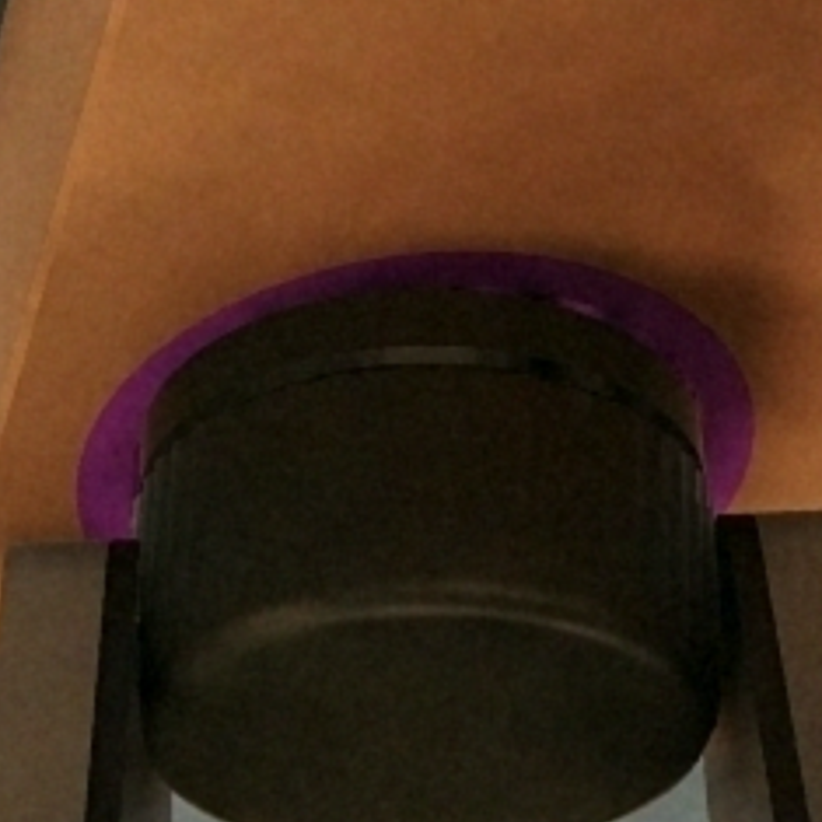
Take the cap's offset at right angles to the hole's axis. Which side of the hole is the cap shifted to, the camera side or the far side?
The camera side, 5.7 mm.
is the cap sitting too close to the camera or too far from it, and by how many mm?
too close to the camera, 5.7 mm
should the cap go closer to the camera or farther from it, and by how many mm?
farther from the camera, 5.7 mm
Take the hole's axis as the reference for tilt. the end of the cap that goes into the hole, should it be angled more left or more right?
left
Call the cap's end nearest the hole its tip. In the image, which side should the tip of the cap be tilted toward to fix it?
Left
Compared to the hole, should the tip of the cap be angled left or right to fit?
Left.
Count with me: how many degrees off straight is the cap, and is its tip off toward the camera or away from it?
4 degrees, toward the camera.
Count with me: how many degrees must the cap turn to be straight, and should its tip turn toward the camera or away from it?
4 degrees, away from the camera.
